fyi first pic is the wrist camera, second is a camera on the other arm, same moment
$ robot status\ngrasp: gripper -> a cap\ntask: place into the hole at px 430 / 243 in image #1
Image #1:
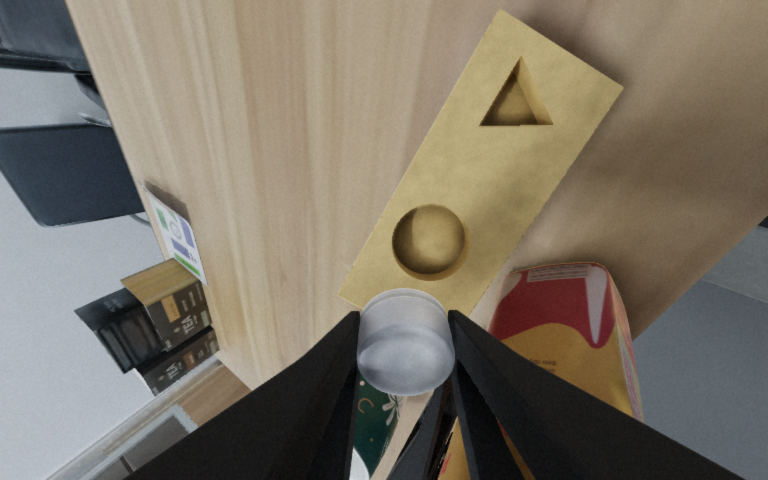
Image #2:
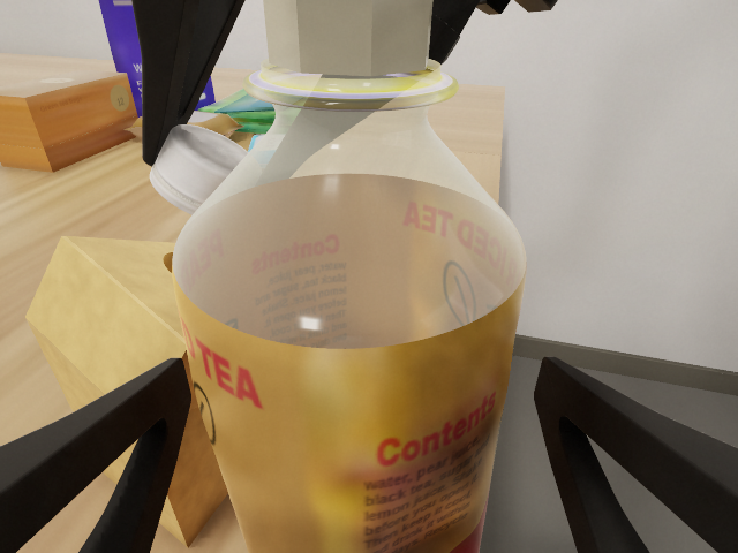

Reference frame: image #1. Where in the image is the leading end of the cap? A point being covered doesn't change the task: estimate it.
(403, 325)
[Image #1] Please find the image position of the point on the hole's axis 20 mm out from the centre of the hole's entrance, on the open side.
(438, 254)
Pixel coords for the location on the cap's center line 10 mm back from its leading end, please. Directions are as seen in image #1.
(404, 347)
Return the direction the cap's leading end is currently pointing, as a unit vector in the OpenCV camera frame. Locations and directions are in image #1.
[0.02, -0.40, 0.92]
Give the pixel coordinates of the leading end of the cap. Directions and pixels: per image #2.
(199, 193)
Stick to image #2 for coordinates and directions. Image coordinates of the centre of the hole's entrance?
(208, 276)
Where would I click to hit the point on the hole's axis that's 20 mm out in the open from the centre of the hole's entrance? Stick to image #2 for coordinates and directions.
(232, 231)
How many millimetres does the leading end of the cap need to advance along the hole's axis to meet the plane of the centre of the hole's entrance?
31.7 mm
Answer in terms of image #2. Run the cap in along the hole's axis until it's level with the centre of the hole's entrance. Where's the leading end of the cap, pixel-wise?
(156, 277)
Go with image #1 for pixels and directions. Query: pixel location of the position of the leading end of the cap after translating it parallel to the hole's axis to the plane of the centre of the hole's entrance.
(401, 291)
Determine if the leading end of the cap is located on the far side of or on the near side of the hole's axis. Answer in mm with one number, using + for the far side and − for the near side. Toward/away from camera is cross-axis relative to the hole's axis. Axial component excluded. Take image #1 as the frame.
17.7
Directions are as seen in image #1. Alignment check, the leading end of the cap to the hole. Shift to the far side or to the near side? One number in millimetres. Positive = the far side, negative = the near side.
-17.7
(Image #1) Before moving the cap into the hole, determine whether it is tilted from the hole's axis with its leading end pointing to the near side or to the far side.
near side
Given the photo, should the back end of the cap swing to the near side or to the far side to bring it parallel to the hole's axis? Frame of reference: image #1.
near side
